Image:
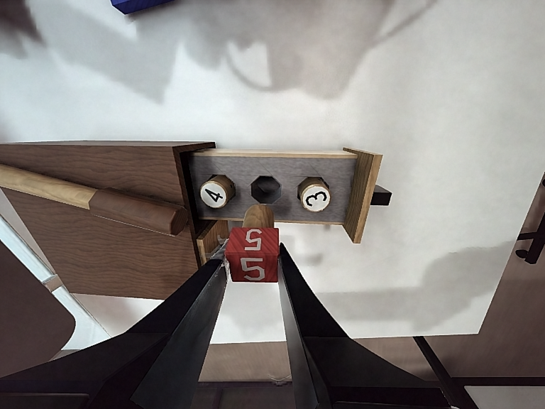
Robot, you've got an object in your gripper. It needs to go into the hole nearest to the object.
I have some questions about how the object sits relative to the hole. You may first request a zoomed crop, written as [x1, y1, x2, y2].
[170, 150, 330, 310]
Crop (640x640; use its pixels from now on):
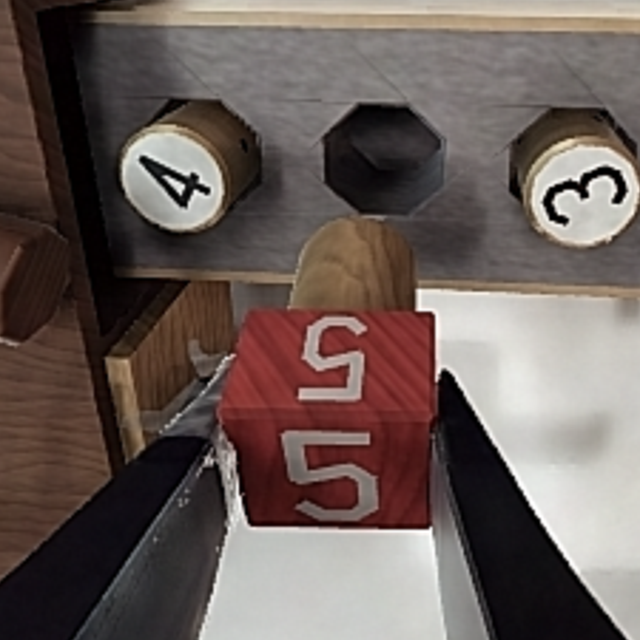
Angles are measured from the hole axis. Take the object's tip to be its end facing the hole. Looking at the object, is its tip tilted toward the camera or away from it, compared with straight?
toward
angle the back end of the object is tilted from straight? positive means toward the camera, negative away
-12°
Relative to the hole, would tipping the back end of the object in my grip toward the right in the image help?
No
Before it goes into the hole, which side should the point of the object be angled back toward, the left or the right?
It should be angled back toward the right.
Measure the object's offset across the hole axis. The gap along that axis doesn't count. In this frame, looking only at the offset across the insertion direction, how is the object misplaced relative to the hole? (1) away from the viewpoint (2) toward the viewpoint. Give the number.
1
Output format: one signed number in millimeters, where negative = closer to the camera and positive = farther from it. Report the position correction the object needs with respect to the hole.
-12.0
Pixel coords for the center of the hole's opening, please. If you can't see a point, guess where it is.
(384, 162)
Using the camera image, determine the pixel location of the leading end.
(359, 256)
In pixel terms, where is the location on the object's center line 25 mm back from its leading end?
(348, 346)
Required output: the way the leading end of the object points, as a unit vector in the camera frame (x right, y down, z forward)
[0.02, -0.60, 0.80]
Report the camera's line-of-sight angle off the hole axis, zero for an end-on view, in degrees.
19
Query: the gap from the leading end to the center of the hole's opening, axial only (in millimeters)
26.4
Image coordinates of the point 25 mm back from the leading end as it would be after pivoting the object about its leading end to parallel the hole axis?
(339, 319)
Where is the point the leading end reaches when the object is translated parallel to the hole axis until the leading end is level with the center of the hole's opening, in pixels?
(375, 208)
